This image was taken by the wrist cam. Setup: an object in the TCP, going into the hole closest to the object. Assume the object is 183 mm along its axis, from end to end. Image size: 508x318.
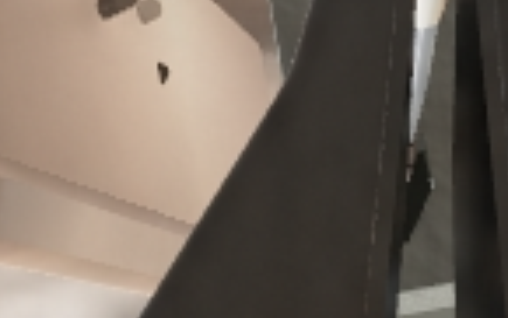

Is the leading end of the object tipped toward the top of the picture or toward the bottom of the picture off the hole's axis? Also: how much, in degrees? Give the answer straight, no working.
down, 9 degrees
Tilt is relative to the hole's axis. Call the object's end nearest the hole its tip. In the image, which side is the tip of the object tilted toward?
Left
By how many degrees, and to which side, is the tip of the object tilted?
3° to the left
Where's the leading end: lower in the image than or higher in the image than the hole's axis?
higher
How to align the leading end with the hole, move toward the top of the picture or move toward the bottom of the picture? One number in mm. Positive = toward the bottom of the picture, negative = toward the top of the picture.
2
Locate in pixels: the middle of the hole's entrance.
[398, 188]
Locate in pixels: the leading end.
[403, 152]
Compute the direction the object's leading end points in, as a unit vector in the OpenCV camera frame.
[-0.06, 0.39, 0.92]
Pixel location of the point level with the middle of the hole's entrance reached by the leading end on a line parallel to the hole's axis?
[404, 162]
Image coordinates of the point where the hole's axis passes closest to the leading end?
[397, 179]
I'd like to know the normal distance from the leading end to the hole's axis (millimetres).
3 mm
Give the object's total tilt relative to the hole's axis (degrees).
10 degrees
